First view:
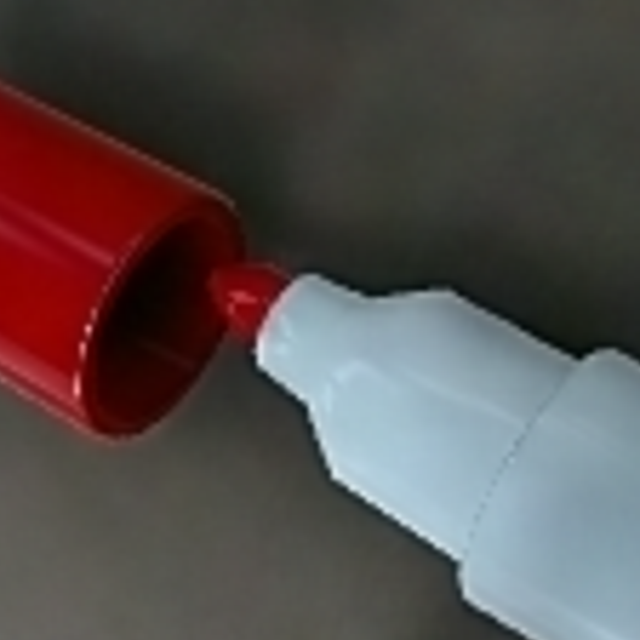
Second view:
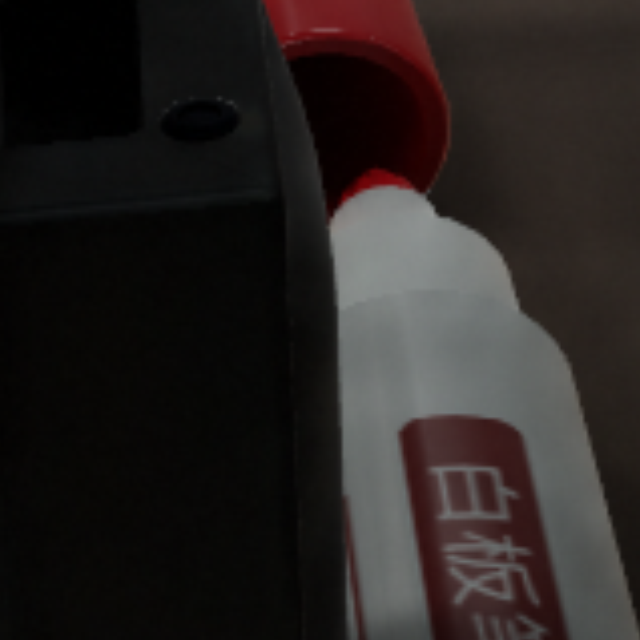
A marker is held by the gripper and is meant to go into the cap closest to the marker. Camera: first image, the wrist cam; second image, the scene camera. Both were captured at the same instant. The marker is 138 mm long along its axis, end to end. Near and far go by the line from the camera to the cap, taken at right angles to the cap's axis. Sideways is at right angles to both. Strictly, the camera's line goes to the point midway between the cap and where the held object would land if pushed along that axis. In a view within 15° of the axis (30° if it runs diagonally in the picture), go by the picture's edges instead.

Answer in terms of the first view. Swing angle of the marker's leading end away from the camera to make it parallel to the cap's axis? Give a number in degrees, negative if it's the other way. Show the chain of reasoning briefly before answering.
If it were straight, the marker would be seen about 62° from end-on
It's seen about 62° from end-on
Its rear end leans 62 - 62 = 0°
So: 0
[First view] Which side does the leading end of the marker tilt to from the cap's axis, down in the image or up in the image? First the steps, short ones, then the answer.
Leading end at (216, 276)
20 mm back along its center line: (477, 436)
If it were straight, that would be at (486, 416)
The difference has a component of 21.6 px down in the image
At about 17.41 px/mm, that's 21.6 / 17.41 = 1.2 mm
Its rear end leans asin(1.2 / 20) = 3° that way, so its leading end points up in the image
So: up
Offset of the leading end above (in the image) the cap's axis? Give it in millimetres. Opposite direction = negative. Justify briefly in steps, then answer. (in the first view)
Leading end at (216, 276), cap at (167, 320)
Gap along the axis ≈ 1.7 mm
Pushed straight in, it lands at (196, 265)
Its miss has a component of 62.1 px up in the image
Scale that way ≈ 16.36 px/mm
Offset = 62.1 / 16.36 = 3.8 mm
So: 3.8
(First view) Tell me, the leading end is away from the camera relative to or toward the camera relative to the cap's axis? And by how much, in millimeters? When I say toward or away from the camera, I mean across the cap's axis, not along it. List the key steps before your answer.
The first view: leading end at (216, 276), cap at (167, 320)
The second view: leading end at (374, 179), cap at (314, 148)
Let g be the gap along the axis, d the offset away from the first view's camera, and s the offset downward in the first view
s ≈ -3.8 mm
In the first view it looks 1.4 mm out along the axis: 0.87 g + 0.49 d + 0.01 s = 1.4
In the second view it looks 3.0 mm across the axis (right is positive): -0.6 d - 0.8 s = 3.0
Solving: g = 1.6 mm, d = 0.1 mm
So: away, 0.1 mm
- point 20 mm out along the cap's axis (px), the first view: (431, 462)
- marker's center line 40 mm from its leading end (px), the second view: (447, 594)
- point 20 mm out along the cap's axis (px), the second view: (363, 331)
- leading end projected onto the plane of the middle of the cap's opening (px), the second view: (369, 165)
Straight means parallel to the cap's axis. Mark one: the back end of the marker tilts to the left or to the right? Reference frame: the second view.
left
